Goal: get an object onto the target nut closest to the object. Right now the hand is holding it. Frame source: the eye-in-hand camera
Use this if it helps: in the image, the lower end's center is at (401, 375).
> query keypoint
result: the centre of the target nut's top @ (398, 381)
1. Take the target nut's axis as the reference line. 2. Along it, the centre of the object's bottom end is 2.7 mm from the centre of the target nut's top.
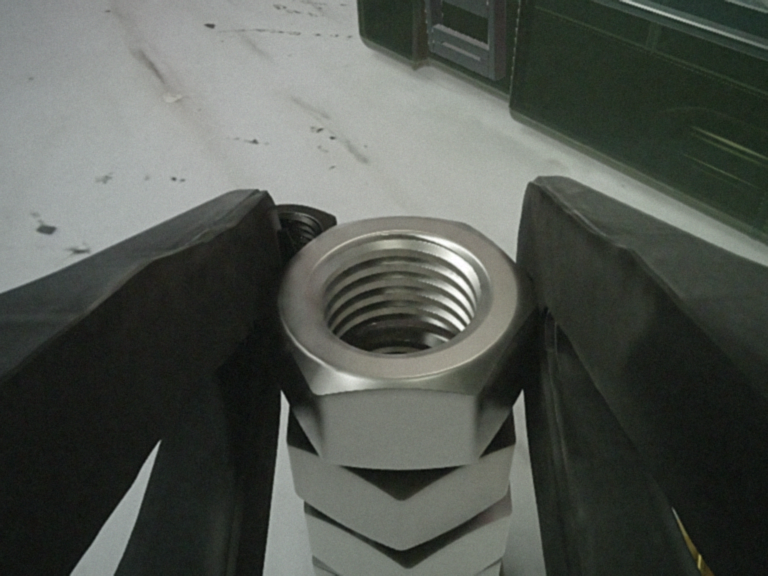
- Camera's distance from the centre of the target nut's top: 8.1 cm
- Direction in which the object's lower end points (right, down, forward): [0.04, 0.74, 0.67]
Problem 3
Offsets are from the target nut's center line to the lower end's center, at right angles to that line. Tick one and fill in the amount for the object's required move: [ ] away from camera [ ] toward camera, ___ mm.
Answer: Away from camera, 1.6 mm
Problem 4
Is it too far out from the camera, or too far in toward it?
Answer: Too far in toward the camera, 1.6 mm.
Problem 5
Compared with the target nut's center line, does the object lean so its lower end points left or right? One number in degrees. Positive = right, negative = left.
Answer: 1
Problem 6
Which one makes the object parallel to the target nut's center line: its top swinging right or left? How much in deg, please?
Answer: Right, 1°
